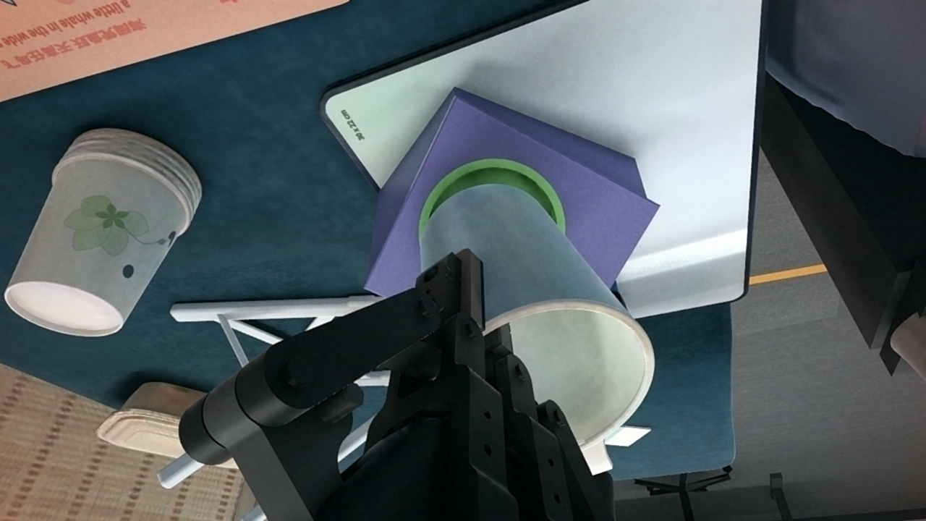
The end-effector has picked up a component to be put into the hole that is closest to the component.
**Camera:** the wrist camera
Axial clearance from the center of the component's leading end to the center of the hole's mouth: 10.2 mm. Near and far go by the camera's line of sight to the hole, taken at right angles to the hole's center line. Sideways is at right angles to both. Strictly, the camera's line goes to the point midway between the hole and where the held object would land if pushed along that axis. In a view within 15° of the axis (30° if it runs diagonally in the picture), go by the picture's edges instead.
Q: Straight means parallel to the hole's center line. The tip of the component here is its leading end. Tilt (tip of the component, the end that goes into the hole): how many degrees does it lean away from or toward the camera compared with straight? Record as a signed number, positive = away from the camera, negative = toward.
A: -17°
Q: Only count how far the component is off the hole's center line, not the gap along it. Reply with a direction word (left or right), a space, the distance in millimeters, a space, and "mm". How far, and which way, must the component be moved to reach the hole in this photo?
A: right 5.2 mm
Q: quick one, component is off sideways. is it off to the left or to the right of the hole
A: to the left
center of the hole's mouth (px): (492, 233)
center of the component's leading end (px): (485, 242)
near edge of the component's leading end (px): (458, 190)
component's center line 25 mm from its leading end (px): (496, 270)
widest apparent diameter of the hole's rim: 131 px
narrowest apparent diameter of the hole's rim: 126 px
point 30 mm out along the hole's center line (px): (500, 248)
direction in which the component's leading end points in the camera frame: [-0.16, -0.54, 0.82]
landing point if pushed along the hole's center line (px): (483, 237)
